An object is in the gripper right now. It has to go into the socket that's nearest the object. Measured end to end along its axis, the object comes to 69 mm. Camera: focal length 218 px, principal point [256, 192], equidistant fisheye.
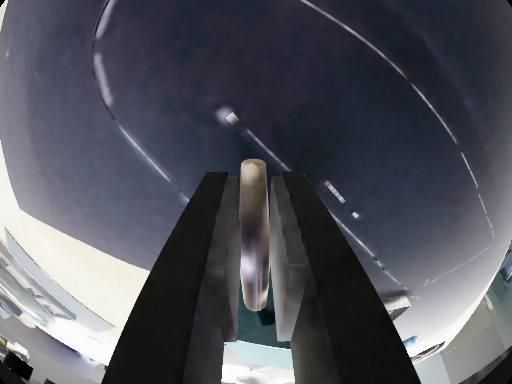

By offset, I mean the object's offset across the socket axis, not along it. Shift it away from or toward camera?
Toward
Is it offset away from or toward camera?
Away
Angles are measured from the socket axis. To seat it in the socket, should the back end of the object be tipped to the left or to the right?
left
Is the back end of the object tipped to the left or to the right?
right
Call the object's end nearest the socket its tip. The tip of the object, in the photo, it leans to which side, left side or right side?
left
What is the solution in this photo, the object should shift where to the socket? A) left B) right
B
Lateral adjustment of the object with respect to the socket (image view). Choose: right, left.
Right
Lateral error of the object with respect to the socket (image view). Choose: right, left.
Left
